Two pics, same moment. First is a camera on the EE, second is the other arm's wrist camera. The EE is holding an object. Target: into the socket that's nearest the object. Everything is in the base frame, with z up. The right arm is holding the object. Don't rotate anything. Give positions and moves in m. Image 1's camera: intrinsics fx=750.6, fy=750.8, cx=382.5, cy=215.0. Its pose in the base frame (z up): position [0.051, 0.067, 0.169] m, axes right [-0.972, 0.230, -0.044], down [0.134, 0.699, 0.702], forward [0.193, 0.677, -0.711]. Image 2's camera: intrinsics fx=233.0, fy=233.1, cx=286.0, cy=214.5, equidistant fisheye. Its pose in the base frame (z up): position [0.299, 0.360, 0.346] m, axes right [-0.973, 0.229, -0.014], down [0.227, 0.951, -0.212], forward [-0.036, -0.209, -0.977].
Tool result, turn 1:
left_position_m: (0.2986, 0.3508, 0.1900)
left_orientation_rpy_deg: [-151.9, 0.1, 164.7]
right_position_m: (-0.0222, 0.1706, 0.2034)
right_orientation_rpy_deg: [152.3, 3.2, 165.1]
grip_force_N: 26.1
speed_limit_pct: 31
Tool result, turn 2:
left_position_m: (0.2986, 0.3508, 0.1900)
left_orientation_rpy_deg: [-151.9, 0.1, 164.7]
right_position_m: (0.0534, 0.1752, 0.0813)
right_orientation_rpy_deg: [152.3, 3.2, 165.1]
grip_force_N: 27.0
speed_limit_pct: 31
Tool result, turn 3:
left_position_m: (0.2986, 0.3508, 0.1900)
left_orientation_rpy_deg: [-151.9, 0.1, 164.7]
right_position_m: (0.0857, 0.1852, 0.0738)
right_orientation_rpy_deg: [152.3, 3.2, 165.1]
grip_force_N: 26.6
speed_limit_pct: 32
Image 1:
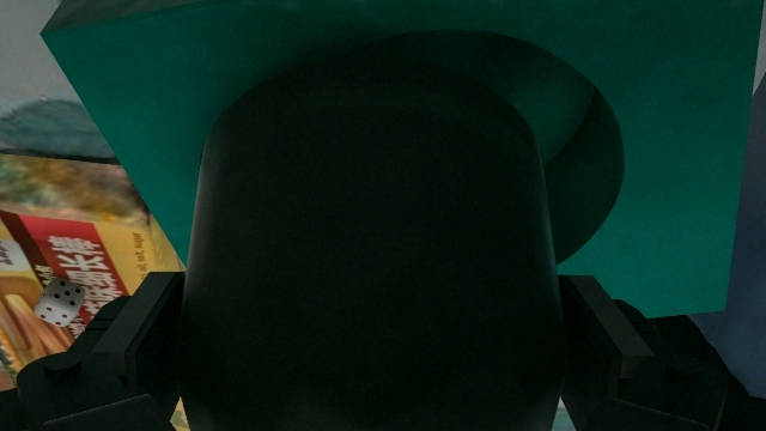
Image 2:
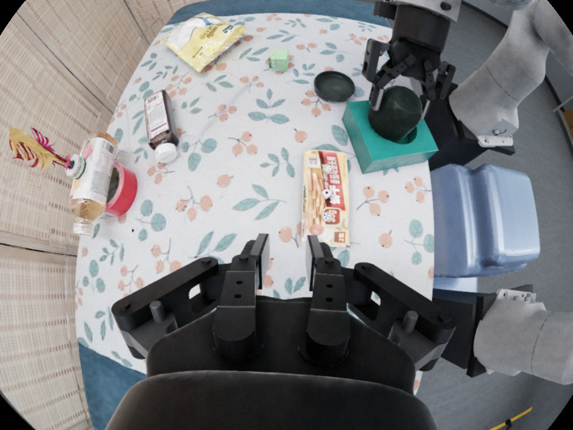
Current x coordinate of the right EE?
0.0857
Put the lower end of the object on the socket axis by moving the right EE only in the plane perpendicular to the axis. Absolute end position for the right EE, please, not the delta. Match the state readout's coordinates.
(0.0701, 0.1905, 0.0738)
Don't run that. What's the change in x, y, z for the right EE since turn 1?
(0.1079, 0.0146, -0.1296)
